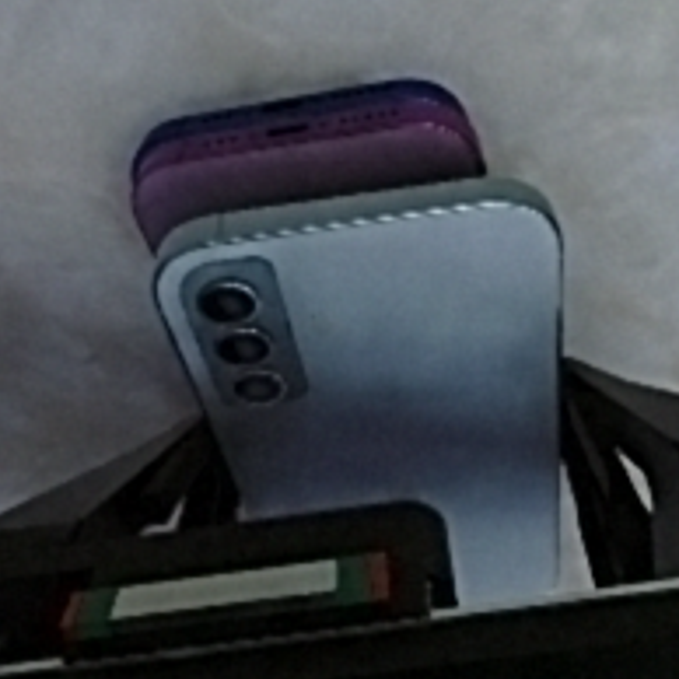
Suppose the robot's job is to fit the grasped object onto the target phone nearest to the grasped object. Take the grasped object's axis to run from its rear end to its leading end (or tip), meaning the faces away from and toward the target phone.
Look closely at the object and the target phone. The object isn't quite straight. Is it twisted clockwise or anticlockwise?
clockwise

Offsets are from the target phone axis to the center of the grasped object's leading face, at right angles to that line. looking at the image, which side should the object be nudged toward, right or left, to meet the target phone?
left

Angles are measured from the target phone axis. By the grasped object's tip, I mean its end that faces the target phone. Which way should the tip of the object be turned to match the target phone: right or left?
Right

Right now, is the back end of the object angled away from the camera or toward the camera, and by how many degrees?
Away from the camera, 4 degrees

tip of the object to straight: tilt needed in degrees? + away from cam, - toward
+4°
